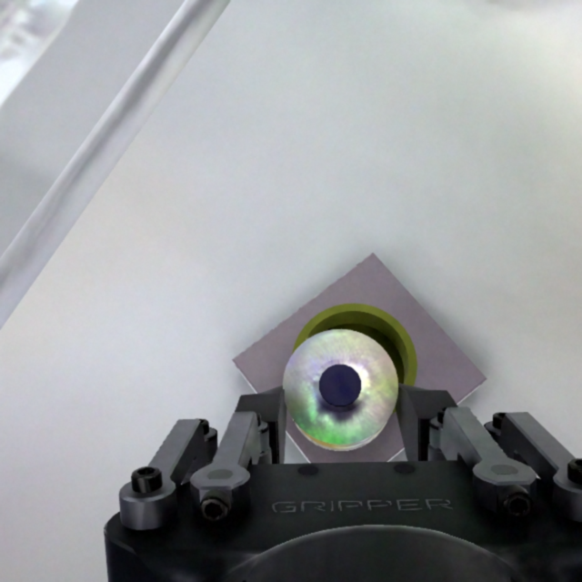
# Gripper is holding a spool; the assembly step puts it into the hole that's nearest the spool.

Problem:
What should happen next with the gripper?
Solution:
Move the spool 5.7 mm right and 15.2 mm up in the image. Then slide it straight in.
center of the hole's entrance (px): [353, 362]
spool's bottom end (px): [340, 398]
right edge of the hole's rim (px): [408, 362]
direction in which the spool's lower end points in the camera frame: [0.07, 0.31, 0.95]
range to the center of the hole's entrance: 25.8 cm
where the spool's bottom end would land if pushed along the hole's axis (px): [339, 402]
